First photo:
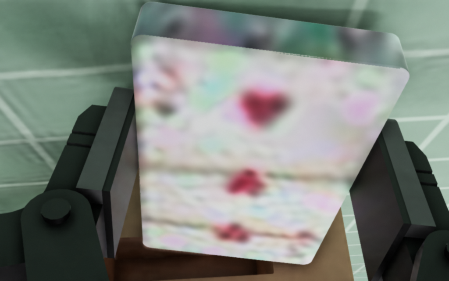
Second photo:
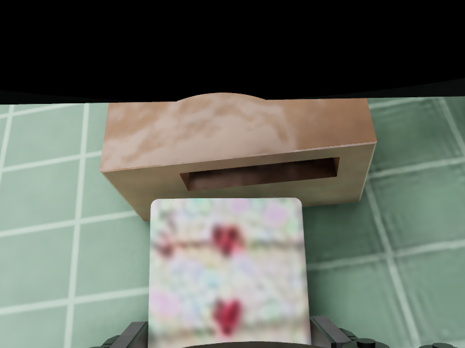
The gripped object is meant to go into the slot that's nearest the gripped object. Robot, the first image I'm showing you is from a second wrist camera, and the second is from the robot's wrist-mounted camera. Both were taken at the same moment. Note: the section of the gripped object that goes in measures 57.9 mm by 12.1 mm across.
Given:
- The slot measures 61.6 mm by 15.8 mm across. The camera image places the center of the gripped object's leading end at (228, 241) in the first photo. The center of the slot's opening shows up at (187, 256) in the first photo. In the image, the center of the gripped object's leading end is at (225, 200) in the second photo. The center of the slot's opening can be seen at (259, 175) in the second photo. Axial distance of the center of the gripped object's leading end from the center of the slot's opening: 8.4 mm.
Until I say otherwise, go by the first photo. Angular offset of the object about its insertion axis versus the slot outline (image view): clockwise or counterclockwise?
clockwise
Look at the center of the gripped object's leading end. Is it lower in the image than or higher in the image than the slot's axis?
Higher
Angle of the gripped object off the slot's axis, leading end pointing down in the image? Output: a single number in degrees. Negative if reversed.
15
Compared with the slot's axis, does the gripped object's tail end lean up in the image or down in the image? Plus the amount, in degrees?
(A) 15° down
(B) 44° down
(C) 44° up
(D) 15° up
D
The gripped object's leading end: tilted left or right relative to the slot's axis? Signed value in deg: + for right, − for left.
-2
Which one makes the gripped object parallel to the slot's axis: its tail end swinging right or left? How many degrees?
Left, 2°
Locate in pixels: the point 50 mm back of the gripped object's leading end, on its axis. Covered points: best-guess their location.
(249, 151)
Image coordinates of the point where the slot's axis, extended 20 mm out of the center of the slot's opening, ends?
(188, 242)
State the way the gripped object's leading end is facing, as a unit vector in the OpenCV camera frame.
[-0.11, 0.65, 0.75]
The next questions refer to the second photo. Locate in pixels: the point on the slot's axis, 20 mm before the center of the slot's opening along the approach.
(263, 221)
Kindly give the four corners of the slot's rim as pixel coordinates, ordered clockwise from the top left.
(178, 173), (339, 156), (336, 176), (188, 191)
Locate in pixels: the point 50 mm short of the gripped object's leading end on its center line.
(228, 333)
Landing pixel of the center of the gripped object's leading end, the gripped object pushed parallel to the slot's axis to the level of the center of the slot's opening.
(225, 181)
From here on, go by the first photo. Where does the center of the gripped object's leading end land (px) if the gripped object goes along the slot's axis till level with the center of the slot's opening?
(226, 246)
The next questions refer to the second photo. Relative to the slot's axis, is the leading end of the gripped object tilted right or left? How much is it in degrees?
Right, 1°
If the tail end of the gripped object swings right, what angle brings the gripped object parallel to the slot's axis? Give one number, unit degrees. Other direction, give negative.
1
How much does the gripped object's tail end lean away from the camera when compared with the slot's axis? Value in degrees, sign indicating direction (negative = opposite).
15
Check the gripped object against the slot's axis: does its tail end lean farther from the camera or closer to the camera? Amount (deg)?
Farther, 15°
